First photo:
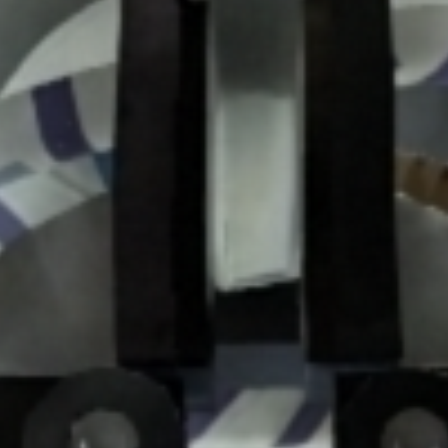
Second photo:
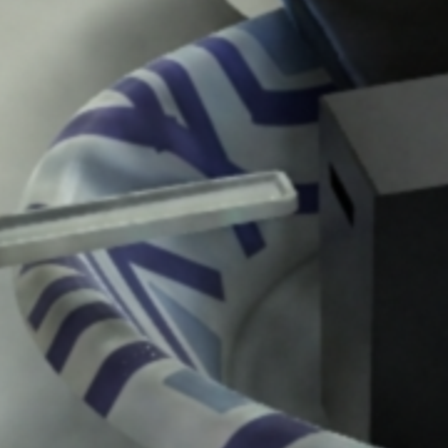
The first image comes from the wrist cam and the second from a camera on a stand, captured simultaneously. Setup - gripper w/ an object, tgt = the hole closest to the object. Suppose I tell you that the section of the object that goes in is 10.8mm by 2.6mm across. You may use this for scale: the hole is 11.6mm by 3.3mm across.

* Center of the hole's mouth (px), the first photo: (258, 283)
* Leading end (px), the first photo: (259, 277)
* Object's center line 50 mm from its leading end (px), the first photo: (257, 51)
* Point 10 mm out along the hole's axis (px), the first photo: (256, 251)
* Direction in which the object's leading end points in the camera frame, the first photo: [-0.01, 0.46, 0.89]
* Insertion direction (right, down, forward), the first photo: [0.00, 0.43, 0.90]
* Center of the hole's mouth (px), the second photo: (341, 194)
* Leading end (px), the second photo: (291, 190)
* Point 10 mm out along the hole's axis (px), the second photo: (257, 208)
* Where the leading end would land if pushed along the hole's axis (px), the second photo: (341, 182)
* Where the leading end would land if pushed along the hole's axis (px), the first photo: (259, 294)

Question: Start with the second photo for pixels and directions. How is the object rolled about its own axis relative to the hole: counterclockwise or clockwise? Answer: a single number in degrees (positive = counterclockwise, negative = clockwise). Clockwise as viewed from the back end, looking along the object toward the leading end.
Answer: 9

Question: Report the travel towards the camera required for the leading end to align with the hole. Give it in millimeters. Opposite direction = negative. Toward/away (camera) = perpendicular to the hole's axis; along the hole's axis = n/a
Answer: -0.7

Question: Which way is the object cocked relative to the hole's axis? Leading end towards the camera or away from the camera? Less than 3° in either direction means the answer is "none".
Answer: none

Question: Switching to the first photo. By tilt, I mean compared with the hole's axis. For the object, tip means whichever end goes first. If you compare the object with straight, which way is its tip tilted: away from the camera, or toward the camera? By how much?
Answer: Toward the camera, 2 degrees

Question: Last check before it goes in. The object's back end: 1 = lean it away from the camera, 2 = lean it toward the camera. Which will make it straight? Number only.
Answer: 2
